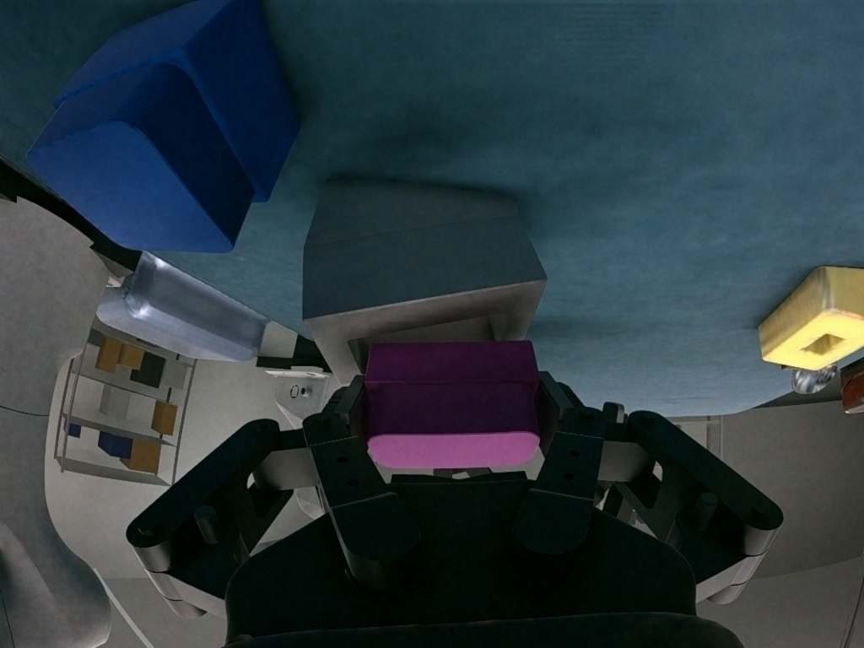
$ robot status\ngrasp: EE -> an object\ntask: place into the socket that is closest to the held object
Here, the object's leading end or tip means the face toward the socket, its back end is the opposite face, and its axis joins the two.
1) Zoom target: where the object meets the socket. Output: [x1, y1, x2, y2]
[290, 180, 620, 510]
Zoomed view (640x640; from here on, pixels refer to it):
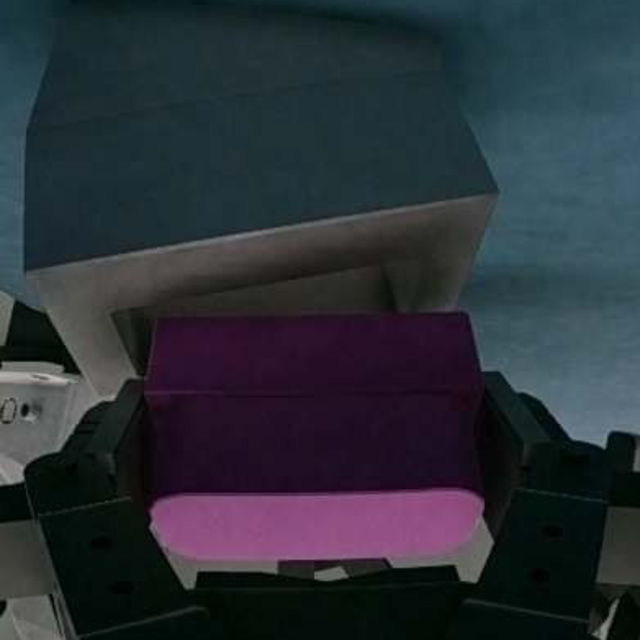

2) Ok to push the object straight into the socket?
No. Tilt the object's back end 9.5 degrees to the right and 15.3 degrees further from the camera, pivoting on its leading end. Move the object 7 mm to the left and 2 mm nearer to the camera. Then guide it straight in.

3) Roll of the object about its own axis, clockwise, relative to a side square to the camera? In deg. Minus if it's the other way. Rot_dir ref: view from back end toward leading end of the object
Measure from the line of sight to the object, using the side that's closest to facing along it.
1.4
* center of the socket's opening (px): (271, 322)
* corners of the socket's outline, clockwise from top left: (108, 311), (425, 256), (403, 330), (138, 378)
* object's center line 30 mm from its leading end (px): (316, 488)
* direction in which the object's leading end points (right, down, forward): [0.01, -0.71, 0.71]
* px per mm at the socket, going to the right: 4.7
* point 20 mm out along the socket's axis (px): (290, 408)
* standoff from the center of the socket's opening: 10 mm
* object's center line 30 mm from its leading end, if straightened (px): (345, 498)
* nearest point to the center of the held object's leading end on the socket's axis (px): (280, 366)
